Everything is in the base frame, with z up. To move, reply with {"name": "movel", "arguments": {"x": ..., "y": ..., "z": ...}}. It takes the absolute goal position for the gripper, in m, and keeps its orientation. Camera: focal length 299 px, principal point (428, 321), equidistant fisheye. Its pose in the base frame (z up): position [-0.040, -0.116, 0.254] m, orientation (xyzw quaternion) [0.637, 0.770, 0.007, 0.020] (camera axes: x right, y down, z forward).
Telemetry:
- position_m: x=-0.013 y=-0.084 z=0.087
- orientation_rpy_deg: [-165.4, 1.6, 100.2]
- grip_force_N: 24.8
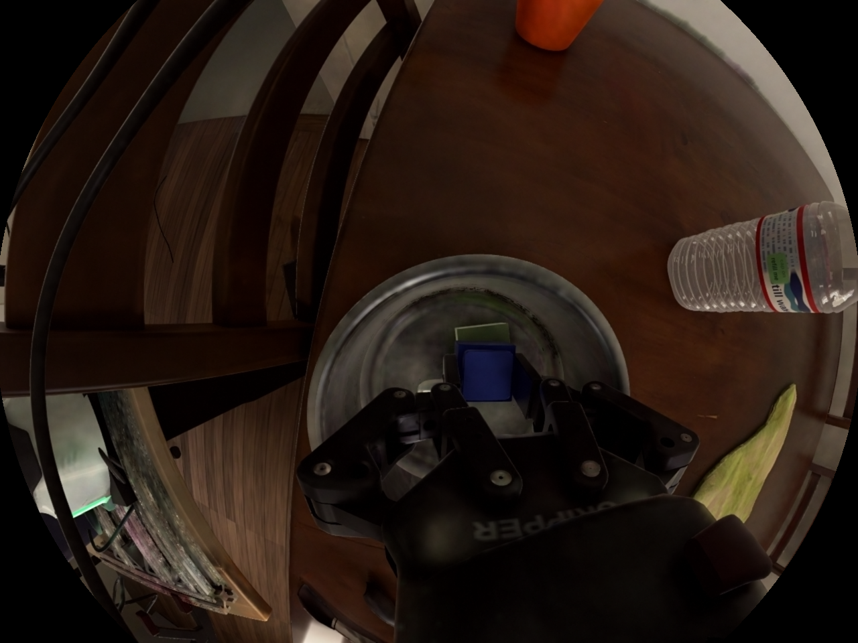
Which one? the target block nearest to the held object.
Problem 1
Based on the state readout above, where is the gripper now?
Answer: x=-0.013 y=-0.084 z=0.087

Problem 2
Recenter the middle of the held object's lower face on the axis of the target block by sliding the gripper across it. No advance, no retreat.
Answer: {"name": "movel", "arguments": {"x": -0.022, "y": -0.082, "z": 0.087}}
